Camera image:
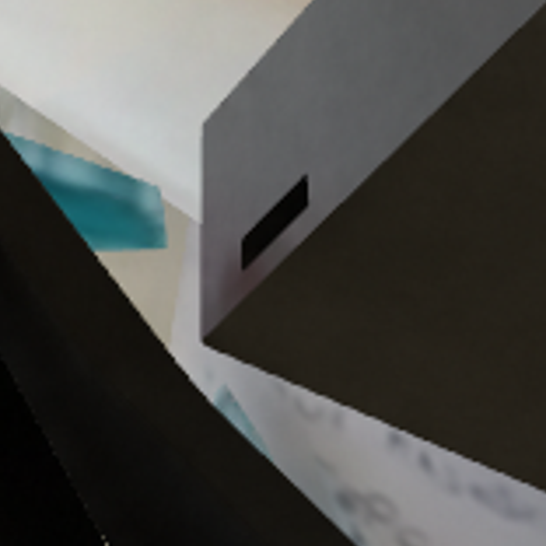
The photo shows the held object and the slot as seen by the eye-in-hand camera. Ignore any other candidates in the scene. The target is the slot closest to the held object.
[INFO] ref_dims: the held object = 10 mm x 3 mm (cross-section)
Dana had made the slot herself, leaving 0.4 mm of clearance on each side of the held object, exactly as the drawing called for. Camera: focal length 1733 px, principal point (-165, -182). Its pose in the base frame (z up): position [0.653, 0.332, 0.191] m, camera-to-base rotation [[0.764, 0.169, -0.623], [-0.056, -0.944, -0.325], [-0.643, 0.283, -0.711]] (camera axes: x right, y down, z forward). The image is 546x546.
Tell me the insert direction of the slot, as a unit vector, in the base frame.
[0.69, -0.48, -0.55]

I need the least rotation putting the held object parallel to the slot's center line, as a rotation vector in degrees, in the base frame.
[-5, -8, 1]

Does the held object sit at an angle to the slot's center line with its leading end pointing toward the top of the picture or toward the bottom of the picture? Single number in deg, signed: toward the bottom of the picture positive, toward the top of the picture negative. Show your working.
Leading end at (168, 231)
10 mm back along its center line: (73, 202)
If it were straight, that would be at (72, 189)
The difference has a component of 11.1 px toward the bottom of the picture
At about 11.04 px/mm, that's 11.1 / 11.04 = 1.0 mm
Its tail end leans asin(1.0 / 10) = 6° that way, so its leading end points toward the top of the picture
Answer: -6

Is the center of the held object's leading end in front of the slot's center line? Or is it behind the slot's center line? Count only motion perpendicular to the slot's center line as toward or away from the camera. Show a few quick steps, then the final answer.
Leading end at (168, 231), slot at (273, 223)
Gap along the axis ≈ 6.3 mm
Pushed straight in, it lands at (228, 257)
Its miss has a component of 29.7 px away from the viewer
Scale that way ≈ 4.69 px/mm
Offset = 29.7 / 4.69 = 6.3 mm
Answer: behind

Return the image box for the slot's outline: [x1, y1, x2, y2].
[241, 172, 308, 273]

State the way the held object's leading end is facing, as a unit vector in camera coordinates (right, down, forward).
[0.92, 0.32, 0.24]

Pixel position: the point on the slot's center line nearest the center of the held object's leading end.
(212, 196)

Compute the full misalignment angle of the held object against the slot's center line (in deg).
9°
